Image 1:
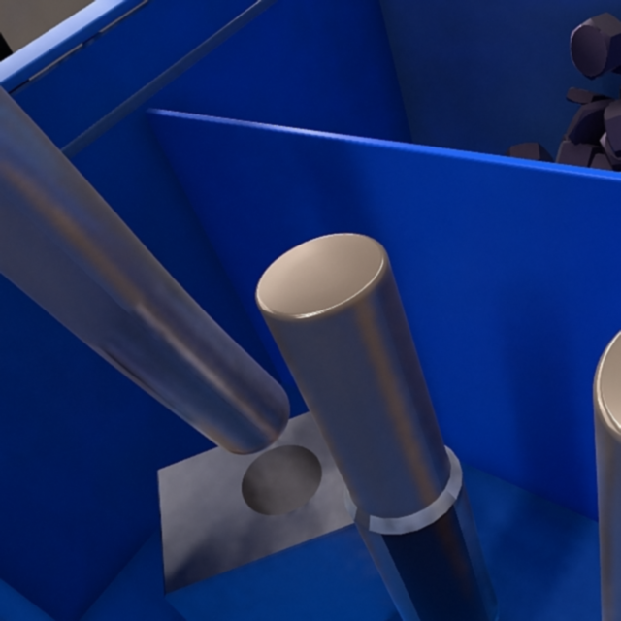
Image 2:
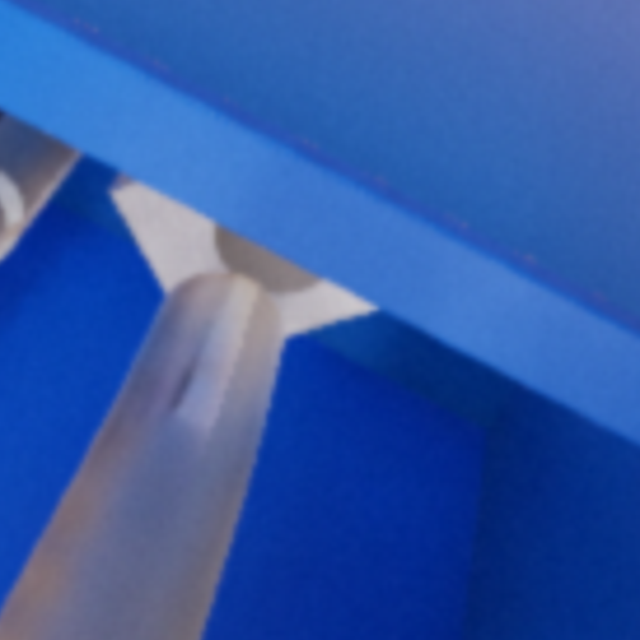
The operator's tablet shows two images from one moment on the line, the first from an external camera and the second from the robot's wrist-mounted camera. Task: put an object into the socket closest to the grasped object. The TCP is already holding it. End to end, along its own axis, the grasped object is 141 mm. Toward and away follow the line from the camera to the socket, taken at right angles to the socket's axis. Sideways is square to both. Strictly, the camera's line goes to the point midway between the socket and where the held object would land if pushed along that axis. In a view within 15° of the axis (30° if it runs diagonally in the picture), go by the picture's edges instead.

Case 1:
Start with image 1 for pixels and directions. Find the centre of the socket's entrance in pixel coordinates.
(281, 478)
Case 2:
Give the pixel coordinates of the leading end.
(254, 420)
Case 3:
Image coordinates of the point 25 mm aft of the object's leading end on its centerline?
(192, 361)
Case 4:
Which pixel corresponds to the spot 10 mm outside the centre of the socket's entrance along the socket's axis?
(267, 455)
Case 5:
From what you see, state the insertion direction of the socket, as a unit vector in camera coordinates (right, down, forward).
[0.30, 0.70, 0.65]
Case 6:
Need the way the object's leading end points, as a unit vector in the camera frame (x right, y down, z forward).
[0.42, 0.56, 0.72]
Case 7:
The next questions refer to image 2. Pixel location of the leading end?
(222, 322)
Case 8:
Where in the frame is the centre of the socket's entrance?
(274, 244)
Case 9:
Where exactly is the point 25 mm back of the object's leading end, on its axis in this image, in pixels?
(190, 402)
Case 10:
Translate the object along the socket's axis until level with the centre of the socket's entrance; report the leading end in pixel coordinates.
(260, 241)
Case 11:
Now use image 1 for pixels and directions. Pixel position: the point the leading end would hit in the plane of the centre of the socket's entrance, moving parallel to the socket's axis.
(290, 480)
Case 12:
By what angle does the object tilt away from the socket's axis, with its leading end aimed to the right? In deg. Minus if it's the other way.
10.6
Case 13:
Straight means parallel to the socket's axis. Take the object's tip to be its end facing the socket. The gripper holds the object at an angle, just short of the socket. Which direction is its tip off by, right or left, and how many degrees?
Right, 10.6 degrees
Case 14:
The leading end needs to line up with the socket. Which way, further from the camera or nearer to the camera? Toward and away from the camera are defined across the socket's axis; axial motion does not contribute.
further
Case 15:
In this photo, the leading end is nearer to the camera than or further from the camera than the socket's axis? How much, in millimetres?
1.7 mm nearer
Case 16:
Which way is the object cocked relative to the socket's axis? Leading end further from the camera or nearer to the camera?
further
